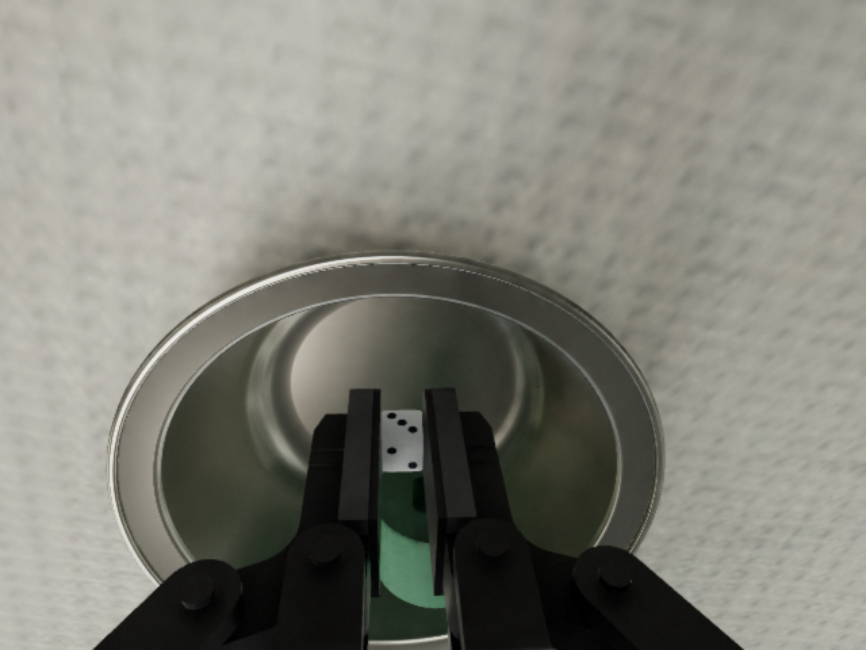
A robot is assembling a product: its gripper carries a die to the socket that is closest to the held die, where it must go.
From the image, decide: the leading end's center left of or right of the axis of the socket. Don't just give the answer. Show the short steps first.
Leading end at (401, 457), socket at (437, 493)
Gap along the axis ≈ 14.1 mm
Pushed straight in, it lands at (402, 501)
Its miss has a component of 35.1 px left
Scale that way ≈ 3.99 px/mm
Offset = 35.1 / 3.99 = 8.8 mm
So: Left

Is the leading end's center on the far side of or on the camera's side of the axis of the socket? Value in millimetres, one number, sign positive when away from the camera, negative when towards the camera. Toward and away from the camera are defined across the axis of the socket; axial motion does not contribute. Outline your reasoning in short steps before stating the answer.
Leading end at (401, 457), socket at (437, 493)
Gap along the axis ≈ 14.1 mm
Pushed straight in, it lands at (402, 501)
Its miss has a component of 8.2 px towards the camera
Scale that way ≈ 2.9 px/mm
Offset = 8.2 / 2.9 = 2.8 mm
So: -2.8

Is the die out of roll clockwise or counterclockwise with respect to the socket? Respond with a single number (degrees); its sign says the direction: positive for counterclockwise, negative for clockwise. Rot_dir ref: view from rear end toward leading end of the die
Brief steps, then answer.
Across its leading end, its midline runs from (378, 458) to (424, 457)
Matched to the socket, that would run from (378, 458) to (424, 457)
So it's rolled about 0°
So: 0
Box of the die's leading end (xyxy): [378, 441, 425, 475]
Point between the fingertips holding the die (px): (403, 441)
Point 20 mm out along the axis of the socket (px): (439, 431)
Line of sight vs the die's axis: 44°
